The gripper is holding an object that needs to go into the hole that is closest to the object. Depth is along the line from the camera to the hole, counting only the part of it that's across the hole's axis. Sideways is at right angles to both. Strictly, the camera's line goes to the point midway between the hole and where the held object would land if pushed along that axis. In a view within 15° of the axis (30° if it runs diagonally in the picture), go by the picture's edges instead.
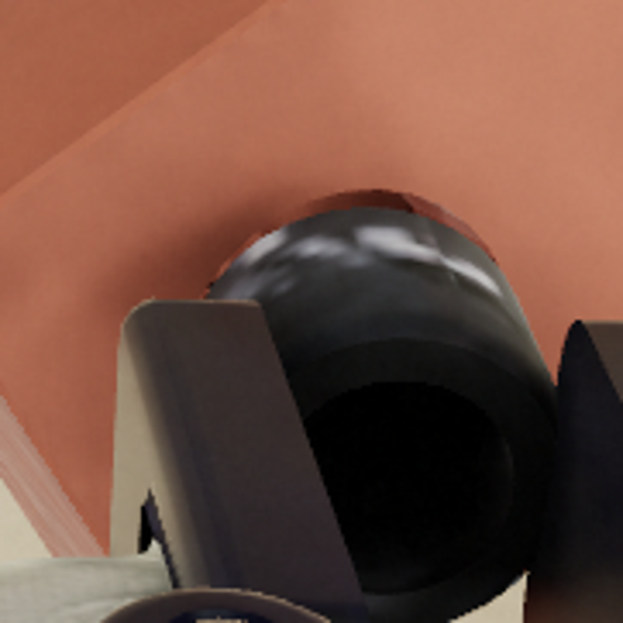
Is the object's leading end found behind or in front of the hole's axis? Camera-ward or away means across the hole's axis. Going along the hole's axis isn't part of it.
in front
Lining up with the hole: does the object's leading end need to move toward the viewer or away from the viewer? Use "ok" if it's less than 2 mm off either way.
away
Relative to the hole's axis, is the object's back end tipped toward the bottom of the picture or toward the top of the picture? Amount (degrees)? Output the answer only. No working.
down, 16°
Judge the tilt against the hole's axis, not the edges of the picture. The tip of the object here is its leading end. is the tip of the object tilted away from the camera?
yes
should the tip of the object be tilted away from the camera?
no
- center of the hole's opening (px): [346, 371]
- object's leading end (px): [355, 363]
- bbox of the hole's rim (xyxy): [174, 189, 514, 547]
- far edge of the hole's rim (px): [478, 458]
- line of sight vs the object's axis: 25°
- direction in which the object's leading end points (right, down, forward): [0.05, -0.39, 0.92]
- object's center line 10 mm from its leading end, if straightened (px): [436, 417]
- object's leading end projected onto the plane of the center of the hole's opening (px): [303, 329]
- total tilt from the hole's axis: 21°
